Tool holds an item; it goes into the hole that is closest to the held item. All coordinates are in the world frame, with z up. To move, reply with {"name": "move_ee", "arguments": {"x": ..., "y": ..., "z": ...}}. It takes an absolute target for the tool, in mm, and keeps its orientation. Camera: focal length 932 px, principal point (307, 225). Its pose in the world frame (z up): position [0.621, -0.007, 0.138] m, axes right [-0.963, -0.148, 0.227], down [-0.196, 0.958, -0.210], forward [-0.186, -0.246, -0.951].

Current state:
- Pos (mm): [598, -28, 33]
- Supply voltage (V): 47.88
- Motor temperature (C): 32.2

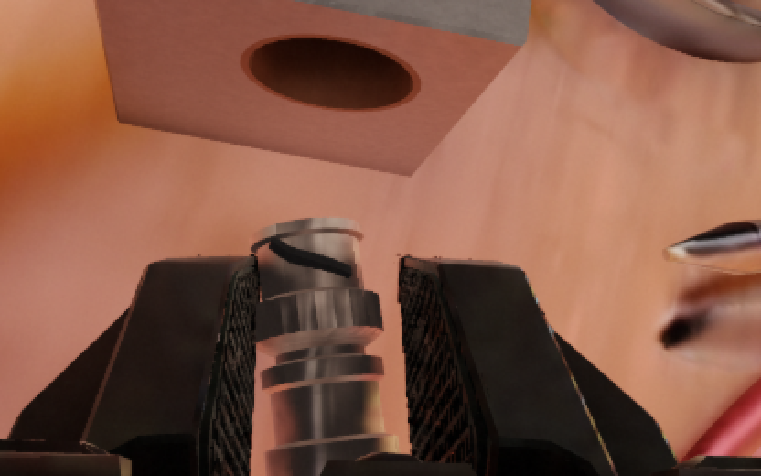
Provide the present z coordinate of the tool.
33
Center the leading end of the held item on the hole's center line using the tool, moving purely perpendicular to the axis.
{"name": "move_ee", "arguments": {"x": 598, "y": -28, "z": 32}}
